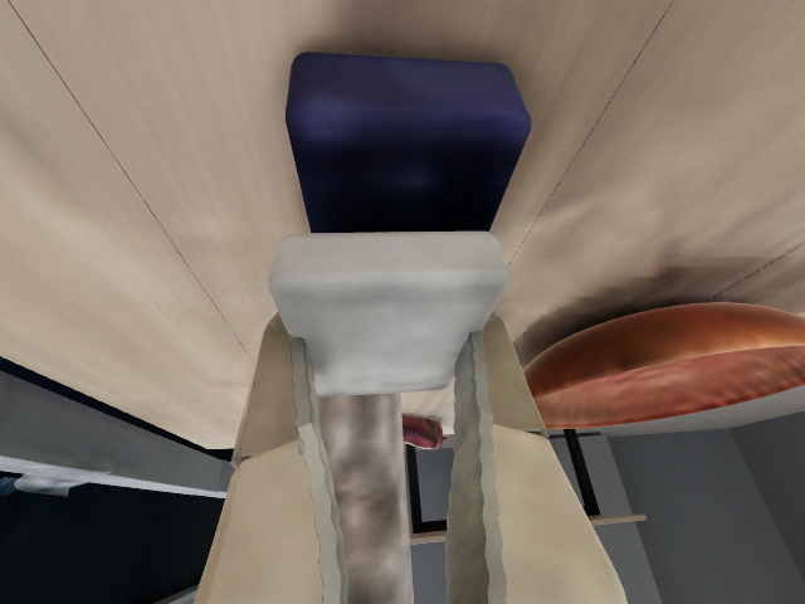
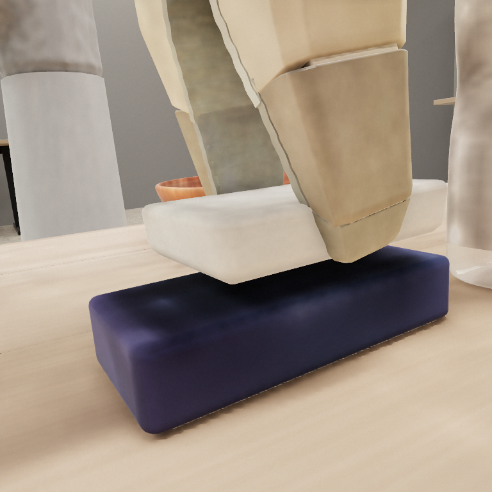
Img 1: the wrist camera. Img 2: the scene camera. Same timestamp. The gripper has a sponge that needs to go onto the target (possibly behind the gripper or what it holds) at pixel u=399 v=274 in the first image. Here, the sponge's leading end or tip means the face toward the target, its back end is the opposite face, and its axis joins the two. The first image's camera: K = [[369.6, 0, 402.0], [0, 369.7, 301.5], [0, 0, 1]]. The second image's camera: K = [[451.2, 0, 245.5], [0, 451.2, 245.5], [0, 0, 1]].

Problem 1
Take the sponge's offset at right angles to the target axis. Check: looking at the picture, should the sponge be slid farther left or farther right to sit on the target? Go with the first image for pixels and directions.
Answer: Farther right

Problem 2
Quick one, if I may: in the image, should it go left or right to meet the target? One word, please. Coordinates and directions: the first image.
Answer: right

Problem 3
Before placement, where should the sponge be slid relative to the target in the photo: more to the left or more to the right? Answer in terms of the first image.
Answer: It should be slid more to the right.

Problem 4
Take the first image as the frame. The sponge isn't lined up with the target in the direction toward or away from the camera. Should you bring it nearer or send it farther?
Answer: Nearer

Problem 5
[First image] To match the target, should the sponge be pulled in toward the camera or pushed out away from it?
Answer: Pulled in
